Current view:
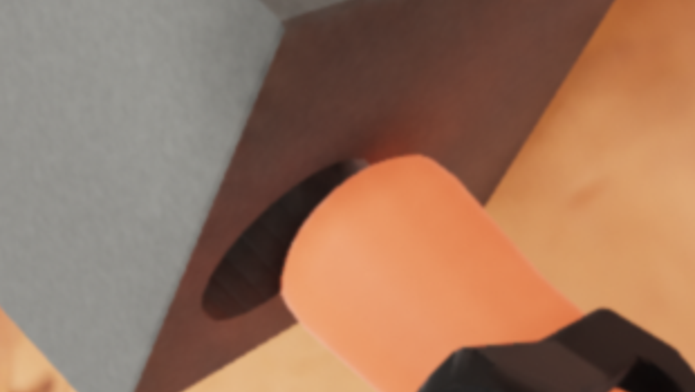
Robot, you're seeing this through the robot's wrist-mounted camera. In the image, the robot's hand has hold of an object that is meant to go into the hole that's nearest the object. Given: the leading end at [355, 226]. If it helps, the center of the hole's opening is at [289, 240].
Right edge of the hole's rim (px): [369, 164]
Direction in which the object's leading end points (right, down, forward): [-0.69, -0.63, 0.34]
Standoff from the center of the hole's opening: 4.1 mm
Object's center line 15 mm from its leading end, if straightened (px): [418, 290]
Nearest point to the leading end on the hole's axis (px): [307, 258]
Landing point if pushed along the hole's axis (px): [338, 209]
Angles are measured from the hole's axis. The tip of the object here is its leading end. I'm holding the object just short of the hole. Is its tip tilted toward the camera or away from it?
Away from the camera.
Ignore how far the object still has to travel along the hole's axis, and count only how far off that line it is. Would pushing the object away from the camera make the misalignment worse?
Yes
